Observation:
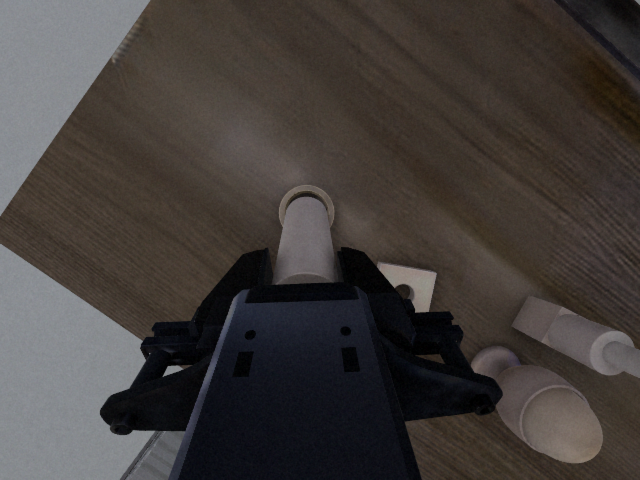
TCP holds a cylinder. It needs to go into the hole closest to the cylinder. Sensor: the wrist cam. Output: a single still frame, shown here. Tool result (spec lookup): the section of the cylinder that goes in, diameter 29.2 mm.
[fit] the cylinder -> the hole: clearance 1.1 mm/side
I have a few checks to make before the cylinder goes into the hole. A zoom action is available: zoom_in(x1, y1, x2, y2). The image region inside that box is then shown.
zoom_in(160, 130, 380, 350)
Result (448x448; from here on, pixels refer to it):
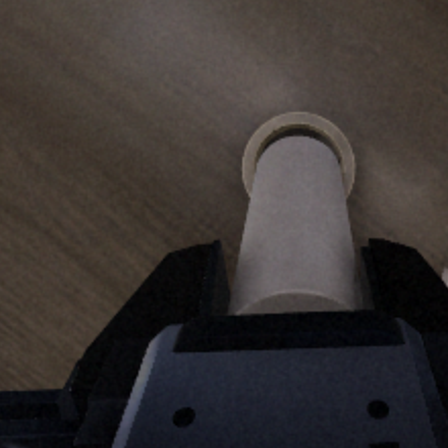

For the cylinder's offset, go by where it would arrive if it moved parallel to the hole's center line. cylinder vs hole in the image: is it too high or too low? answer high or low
low

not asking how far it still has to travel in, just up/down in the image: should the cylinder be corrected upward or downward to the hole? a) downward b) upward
b

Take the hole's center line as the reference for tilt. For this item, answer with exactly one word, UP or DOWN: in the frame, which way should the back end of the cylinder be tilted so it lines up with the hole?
UP

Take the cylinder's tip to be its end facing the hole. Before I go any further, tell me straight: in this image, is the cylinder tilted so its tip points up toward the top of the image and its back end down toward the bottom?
Yes
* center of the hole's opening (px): [298, 169]
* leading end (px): [298, 176]
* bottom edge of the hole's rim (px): [298, 214]
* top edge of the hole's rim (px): [298, 122]
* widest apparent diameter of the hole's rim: 92 px
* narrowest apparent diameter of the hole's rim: 90 px
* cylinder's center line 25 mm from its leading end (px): [298, 207]

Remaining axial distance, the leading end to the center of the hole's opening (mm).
Hard to tell from nearly end-on: probably 3 to 24 mm. A look from the side would settle it.
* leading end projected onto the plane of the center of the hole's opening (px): [298, 176]
